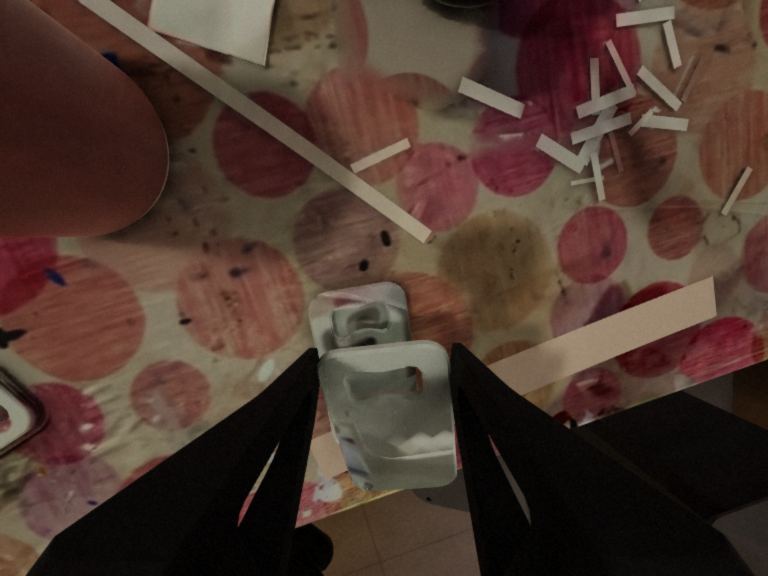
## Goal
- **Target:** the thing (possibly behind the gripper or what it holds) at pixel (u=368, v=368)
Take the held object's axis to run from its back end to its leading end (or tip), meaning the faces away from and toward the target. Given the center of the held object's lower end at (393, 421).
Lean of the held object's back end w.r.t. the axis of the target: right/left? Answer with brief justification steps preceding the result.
Leading end at (393, 421)
10 mm back along its center line: (394, 443)
If it were straight, that would be at (398, 437)
The difference has a component of 5.9 px left
At about 2.58 px/mm, that's 5.9 / 2.58 = 2.3 mm
Its back end leans asin(2.3 / 10) = 13° that way, so its leading end points right
Answer: Left

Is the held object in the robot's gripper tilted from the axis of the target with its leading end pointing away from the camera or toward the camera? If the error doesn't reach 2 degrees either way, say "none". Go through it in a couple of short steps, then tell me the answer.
Leading end at (393, 421)
10 mm back along its center line: (394, 443)
If it were straight, that would be at (398, 437)
The difference has a component of 6.0 px away from the camera
At about 2.26 px/mm, that's 6.0 / 2.26 = 2.7 mm
Its back end leans asin(2.7 / 10) = 16° that way, so its leading end points toward the camera
Answer: Toward

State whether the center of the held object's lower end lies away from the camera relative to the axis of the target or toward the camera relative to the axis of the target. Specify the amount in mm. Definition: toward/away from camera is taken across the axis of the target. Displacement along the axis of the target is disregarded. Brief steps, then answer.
Leading end at (393, 421), target at (368, 368)
Gap along the axis ≈ 32.7 mm
Pushed straight on, it lands at (382, 385)
Its miss has a component of 20.2 px away from the camera
Scale that way ≈ 1.79 px/mm
Offset = 20.2 / 1.79 = 11.3 mm
Answer: Away, 11.3 mm

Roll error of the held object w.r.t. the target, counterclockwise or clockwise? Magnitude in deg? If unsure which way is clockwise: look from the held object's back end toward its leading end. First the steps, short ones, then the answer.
Across its leading end, its midline runs from (336, 426) to (452, 417)
Matched to the target, that would run from (336, 425) to (452, 417)
So it's rolled about 1° counterclockwise
Answer: Counterclockwise, 1 degree

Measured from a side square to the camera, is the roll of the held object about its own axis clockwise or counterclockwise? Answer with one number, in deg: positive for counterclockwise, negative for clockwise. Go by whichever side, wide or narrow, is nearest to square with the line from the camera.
7
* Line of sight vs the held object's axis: 51 degrees
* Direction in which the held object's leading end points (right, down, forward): [0.02, -0.47, 0.88]
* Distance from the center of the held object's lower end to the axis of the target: 12.2 mm
